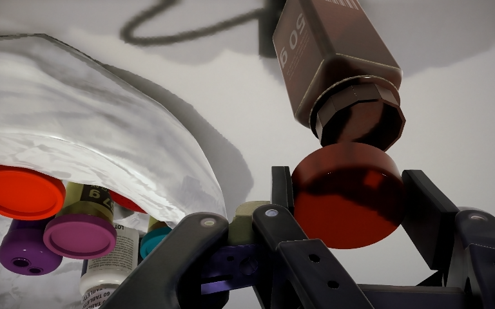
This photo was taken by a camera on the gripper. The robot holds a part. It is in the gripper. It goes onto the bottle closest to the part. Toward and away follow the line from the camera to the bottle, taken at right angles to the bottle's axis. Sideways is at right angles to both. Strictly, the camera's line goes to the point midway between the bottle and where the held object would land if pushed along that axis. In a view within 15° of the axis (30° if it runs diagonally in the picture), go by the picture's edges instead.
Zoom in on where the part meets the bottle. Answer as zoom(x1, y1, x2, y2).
zoom(190, 20, 430, 260)
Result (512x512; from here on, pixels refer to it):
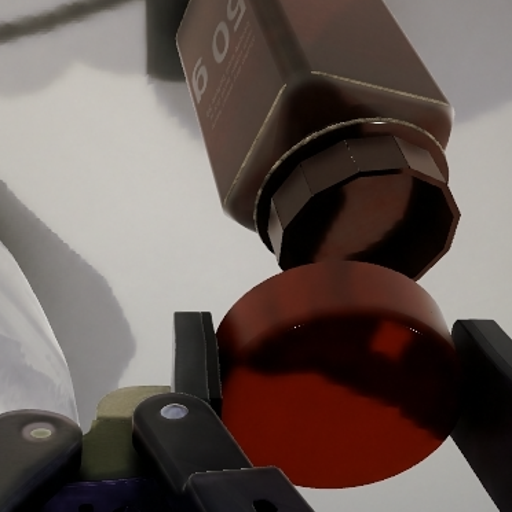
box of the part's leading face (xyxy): [210, 259, 447, 439]
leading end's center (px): (327, 356)
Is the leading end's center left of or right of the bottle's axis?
left
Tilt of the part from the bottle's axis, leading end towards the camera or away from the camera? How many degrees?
away, 13°
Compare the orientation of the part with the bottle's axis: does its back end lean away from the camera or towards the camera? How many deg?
towards, 13°
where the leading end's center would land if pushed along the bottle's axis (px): (294, 259)
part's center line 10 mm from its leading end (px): (335, 391)
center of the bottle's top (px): (368, 240)
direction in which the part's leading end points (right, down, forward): [0.05, -0.57, 0.82]
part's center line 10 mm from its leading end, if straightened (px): (342, 398)
